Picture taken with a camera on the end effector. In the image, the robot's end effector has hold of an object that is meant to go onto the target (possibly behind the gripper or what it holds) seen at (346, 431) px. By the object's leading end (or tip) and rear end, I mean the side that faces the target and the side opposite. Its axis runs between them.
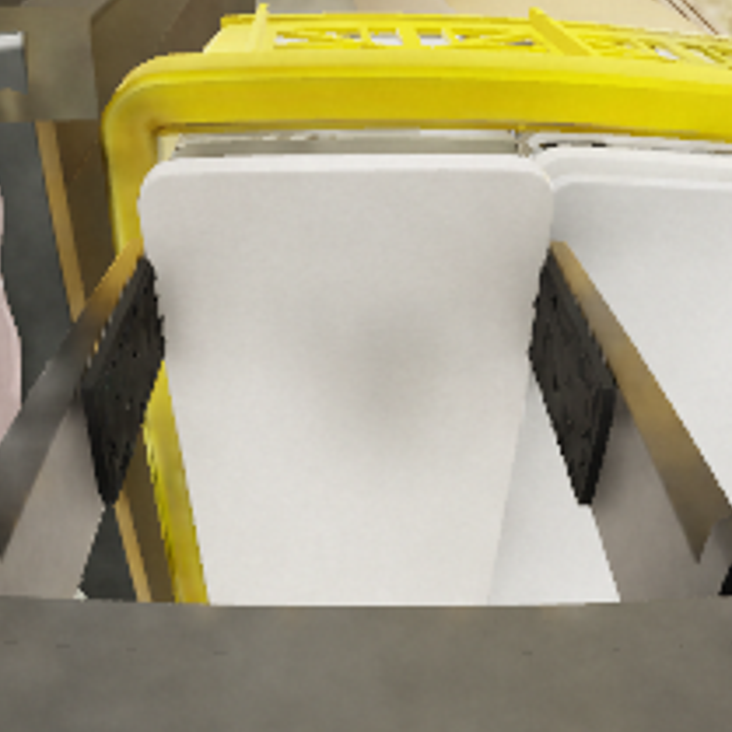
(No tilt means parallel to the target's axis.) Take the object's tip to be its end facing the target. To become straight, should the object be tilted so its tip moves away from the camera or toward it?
It should be tilted so its tip moves away from the camera.

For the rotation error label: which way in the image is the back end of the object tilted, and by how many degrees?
Left, 2°

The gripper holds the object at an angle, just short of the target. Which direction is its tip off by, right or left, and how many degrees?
Right, 2 degrees
